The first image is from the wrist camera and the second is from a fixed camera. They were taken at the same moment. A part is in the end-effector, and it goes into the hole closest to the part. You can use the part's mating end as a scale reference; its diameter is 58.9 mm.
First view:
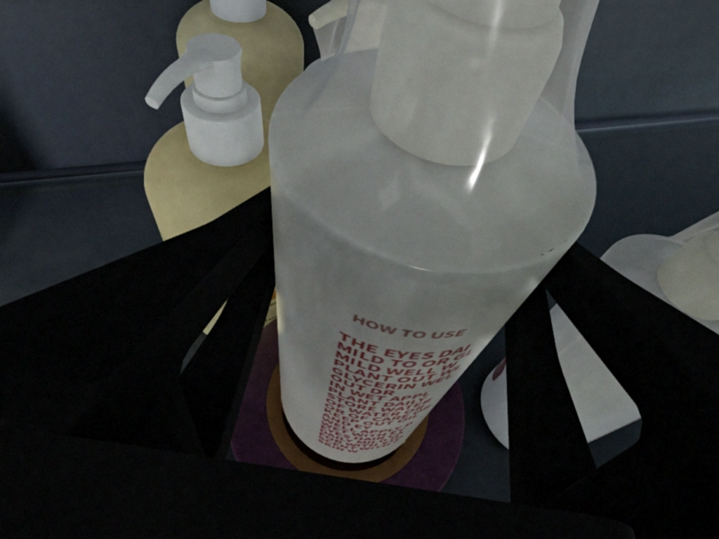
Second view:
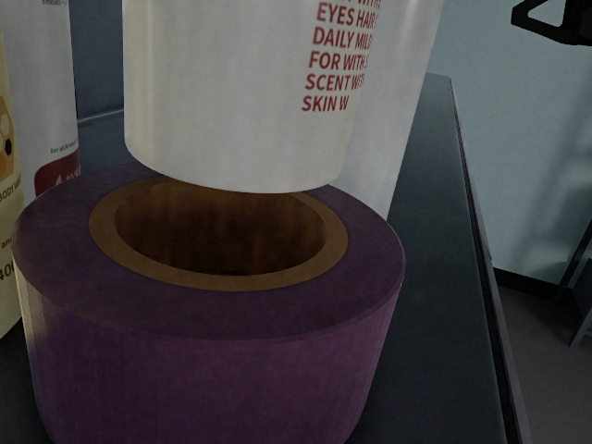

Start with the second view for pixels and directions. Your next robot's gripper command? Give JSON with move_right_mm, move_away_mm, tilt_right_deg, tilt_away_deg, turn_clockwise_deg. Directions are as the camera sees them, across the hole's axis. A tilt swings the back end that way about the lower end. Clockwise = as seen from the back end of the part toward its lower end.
{"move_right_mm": -2.1, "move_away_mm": 3.0, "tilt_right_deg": -1, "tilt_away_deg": 0, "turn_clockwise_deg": 0}
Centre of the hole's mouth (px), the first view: (349, 398)
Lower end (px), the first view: (352, 388)
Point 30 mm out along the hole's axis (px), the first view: (356, 373)
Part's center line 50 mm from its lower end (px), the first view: (369, 336)
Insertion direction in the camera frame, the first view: [-0.12, 0.57, 0.81]
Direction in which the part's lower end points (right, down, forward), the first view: [-0.13, 0.56, 0.82]
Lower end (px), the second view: (238, 153)
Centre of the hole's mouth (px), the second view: (225, 217)
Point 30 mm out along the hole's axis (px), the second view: (234, 120)
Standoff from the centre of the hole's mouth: 22 mm
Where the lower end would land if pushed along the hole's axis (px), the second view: (232, 222)
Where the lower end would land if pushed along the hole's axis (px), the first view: (346, 405)
